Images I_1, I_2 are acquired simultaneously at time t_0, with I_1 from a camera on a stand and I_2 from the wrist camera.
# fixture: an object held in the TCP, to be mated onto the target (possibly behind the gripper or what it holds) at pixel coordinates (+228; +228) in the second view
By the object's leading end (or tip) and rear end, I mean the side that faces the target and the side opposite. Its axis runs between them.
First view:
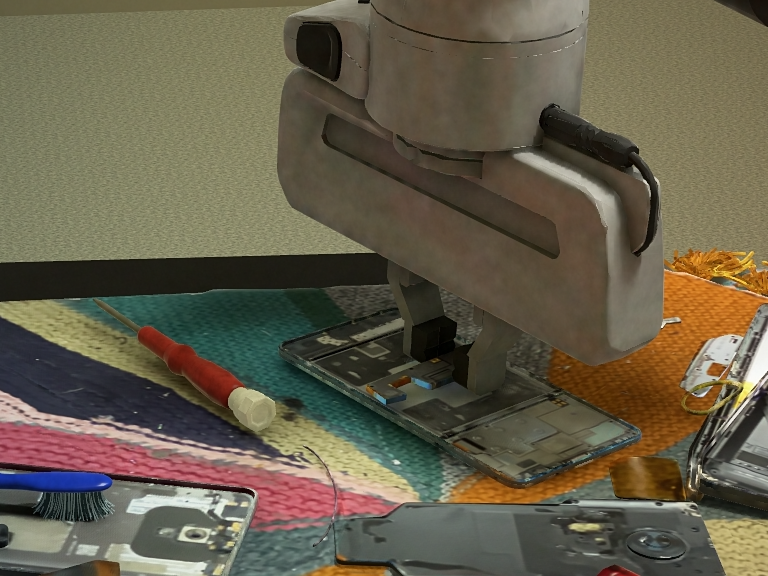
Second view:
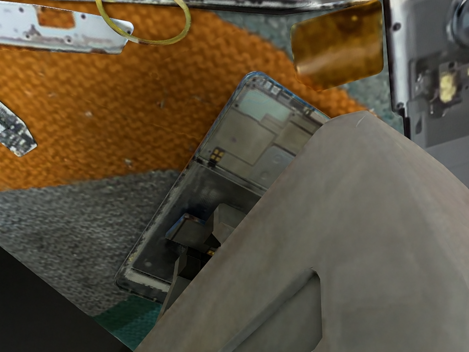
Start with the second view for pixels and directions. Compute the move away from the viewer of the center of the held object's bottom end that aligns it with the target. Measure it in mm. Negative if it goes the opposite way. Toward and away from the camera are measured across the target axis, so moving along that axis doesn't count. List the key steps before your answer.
The second view: leading end at (228, 246), target at (228, 228)
The first view: leading end at (433, 376), target at (455, 387)
Let g be the gap along the axis, d the offset away from the second view's camera, and s the offset to the right in the second view
s ≈ -0.5 mm
In the second view it looks 9.9 mm out along the axis: 0.65 g + 0.76 d = 9.9
In the first view it looks -9.9 mm across the axis (right is positive): -0.98 d - 0.2 s = -9.9
Solving: g = 3.3 mm, d = 10.2 mm
Final answer: -10.2

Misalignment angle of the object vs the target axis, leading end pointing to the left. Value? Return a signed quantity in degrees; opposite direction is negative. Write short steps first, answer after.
Leading end at (228, 246)
10 mm back along its center line: (228, 260)
If it were straight, that would be at (228, 260)
The difference has a component of 0.5 px to the right
At about 1.92 px/mm, that's 0.5 / 1.92 = 0.3 mm
Its rear end leans asin(0.3 / 10) = 2° that way, so its leading end points to the left
Final answer: 2

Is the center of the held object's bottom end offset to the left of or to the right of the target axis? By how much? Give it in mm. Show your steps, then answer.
Leading end at (228, 246), target at (228, 228)
Gap along the axis ≈ 3.3 mm
Pushed straight on, it lands at (228, 242)
Its miss has a component of 0.9 px to the left
Scale that way ≈ 1.83 px/mm
Offset = 0.9 / 1.83 = 0.5 mm
Final answer: left, 0.5 mm

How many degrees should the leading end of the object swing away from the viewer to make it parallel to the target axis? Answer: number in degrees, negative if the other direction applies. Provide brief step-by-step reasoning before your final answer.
Leading end at (228, 246)
10 mm back along its center line: (228, 260)
If it were straight, that would be at (228, 260)
The difference has a component of 0.2 px away from the viewer
At about 1.37 px/mm, that's 0.2 / 1.37 = 0.1 mm
Its rear end leans asin(0.1 / 10) = 1° that way, so its leading end points toward the viewer
Final answer: 1
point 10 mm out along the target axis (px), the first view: (457, 366)
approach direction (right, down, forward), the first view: [-0.06, 0.91, 0.42]
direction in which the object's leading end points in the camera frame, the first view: [-0.04, 0.90, 0.44]
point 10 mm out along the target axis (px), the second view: (228, 241)
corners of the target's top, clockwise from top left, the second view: (252, 65), (384, 155), (214, 325), (106, 285)
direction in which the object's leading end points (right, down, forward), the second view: [-0.05, -0.54, 0.84]
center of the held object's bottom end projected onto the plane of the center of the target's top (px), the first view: (432, 383)

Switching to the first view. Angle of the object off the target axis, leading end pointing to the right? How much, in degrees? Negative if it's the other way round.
1

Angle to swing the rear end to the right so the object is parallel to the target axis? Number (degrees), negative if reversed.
1
